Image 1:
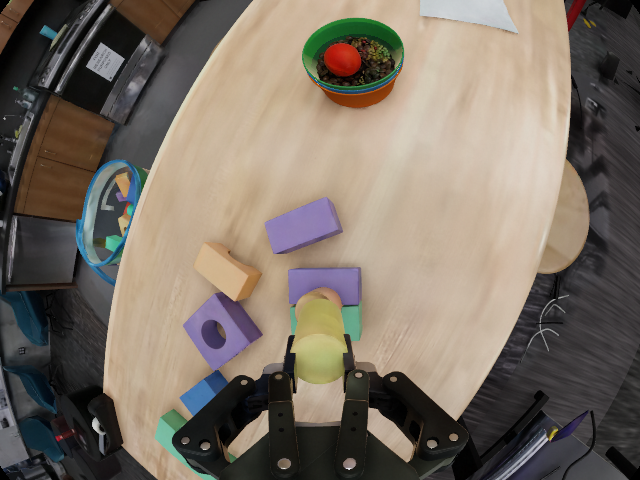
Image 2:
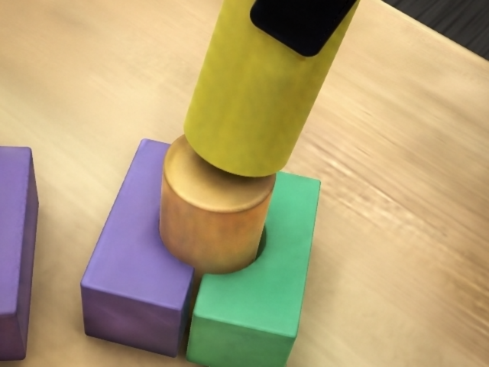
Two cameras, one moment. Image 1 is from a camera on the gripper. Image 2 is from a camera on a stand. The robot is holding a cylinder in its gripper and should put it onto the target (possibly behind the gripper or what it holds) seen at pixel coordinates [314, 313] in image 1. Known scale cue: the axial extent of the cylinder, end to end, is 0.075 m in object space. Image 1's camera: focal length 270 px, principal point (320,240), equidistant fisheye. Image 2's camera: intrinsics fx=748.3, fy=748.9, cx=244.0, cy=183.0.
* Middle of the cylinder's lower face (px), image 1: (320,318)
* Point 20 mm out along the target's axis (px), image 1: (308,318)
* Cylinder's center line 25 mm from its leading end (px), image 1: (320,330)
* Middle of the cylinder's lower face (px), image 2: (236,140)
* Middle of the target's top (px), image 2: (220,166)
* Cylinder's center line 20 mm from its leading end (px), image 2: (254,93)
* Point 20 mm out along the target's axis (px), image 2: (226,126)
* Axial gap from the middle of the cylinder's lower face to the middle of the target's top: 7.2 mm
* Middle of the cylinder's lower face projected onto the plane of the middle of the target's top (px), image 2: (234,153)
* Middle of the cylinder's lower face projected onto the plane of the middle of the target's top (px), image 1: (322,316)
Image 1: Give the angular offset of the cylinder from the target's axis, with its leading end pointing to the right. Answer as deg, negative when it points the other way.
-12
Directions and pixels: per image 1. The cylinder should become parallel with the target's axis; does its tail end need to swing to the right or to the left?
Left
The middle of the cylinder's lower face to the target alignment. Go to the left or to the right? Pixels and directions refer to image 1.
Left
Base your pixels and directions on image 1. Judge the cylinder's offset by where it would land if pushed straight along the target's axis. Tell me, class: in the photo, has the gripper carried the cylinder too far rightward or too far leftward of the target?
It has carried it too far rightward.
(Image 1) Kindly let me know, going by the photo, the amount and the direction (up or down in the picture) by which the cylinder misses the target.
Down, 3.0 mm
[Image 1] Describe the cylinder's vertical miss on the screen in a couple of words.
Too far down
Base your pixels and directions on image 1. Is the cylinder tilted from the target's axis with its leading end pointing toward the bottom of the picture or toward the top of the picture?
Up
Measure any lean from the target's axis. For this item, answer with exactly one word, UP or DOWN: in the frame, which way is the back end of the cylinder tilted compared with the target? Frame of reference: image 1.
DOWN
